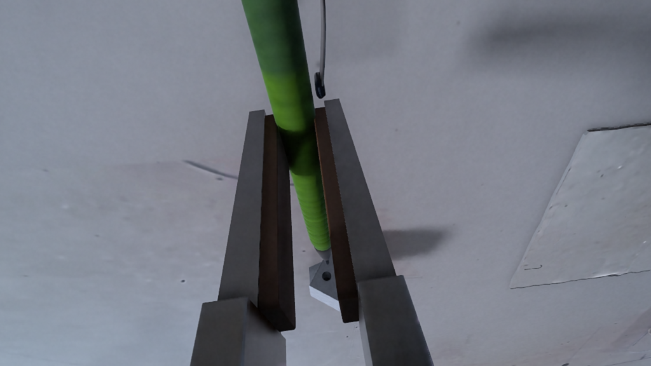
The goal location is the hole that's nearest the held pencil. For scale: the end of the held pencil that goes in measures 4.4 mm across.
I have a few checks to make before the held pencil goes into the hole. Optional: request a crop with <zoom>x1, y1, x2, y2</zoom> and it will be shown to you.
<zoom>280, 220, 380, 320</zoom>
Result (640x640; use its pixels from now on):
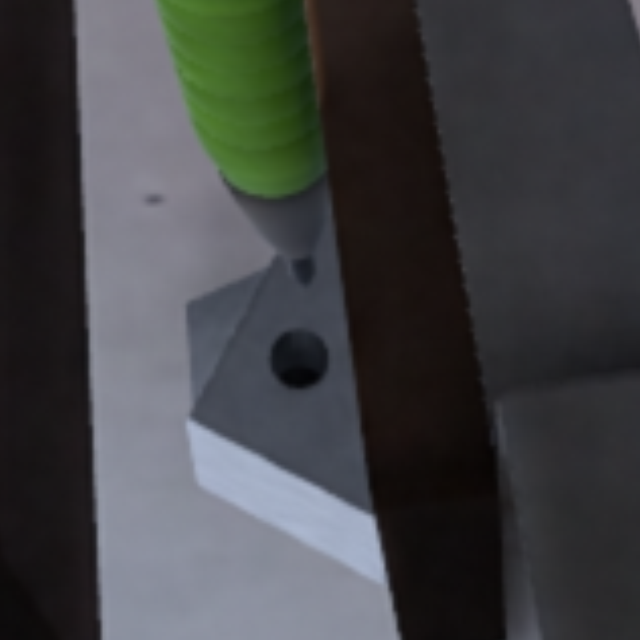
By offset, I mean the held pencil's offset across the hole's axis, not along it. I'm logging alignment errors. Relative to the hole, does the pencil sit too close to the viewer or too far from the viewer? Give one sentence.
It sits too close to the viewer.
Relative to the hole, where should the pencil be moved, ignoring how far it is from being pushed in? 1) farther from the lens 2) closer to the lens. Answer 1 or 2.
1
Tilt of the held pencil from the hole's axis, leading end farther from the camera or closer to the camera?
closer
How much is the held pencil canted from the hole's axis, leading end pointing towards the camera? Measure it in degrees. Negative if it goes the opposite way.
+4
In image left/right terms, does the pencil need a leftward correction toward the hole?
Yes
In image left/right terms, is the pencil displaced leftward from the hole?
No
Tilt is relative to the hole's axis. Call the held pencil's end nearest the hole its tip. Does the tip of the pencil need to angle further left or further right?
Further left
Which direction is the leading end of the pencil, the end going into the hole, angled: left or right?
right
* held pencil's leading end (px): (306, 285)
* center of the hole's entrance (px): (299, 358)
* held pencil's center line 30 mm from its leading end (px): (264, 83)
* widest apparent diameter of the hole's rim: 60 px
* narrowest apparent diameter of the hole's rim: 59 px
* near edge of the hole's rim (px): (299, 389)
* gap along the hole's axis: 25.4 mm
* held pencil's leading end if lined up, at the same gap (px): (297, 253)
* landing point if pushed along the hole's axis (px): (307, 387)
